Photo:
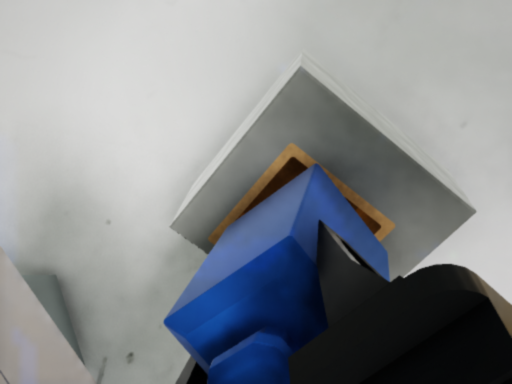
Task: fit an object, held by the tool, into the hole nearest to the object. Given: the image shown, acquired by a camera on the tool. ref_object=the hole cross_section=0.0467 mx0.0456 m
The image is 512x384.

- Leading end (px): (305, 240)
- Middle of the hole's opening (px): (299, 232)
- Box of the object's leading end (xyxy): [225, 161, 388, 310]
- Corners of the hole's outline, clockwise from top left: (292, 155), (382, 226), (305, 300), (219, 238)
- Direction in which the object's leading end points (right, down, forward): [0.20, -0.31, 0.93]
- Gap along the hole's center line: 5.5 mm
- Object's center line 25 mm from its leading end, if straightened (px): (304, 274)
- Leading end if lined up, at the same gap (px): (298, 239)
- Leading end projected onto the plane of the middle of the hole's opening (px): (305, 233)
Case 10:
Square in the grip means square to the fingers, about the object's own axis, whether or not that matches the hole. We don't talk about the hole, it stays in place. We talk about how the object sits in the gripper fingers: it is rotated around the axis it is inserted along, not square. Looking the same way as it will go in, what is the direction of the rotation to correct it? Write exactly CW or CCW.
CCW
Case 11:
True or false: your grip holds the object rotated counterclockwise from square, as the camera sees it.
False
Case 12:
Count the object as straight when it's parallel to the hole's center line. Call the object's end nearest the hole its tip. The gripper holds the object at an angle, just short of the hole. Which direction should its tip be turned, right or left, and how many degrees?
Left, 6 degrees
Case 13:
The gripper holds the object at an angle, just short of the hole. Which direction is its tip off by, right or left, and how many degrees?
Right, 6 degrees
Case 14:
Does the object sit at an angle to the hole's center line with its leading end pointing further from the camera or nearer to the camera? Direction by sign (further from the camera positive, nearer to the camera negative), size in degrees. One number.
5
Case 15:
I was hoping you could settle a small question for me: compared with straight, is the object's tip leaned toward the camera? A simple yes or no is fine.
No
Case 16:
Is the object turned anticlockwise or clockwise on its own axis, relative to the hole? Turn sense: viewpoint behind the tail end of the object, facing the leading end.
Clockwise
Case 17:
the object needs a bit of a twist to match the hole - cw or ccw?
ccw
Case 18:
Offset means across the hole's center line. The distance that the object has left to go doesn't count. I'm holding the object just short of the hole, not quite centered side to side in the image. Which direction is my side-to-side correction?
Leftward.
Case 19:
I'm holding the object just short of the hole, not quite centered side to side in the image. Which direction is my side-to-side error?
Rightward.
